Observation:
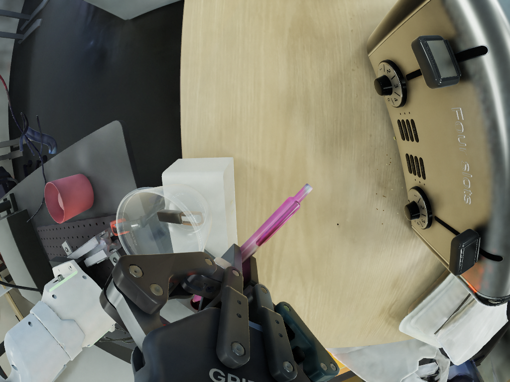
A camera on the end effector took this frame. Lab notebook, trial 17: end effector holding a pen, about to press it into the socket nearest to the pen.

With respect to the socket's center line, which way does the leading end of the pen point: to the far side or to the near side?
near side
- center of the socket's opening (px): [196, 304]
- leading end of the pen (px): [193, 301]
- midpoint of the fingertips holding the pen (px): [236, 260]
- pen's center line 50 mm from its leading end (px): [225, 271]
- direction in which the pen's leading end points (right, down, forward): [-0.65, 0.72, 0.23]
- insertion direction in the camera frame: [-0.65, 0.70, 0.31]
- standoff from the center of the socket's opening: 3.4 mm
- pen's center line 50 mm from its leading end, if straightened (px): [225, 274]
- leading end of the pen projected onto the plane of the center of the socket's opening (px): [191, 302]
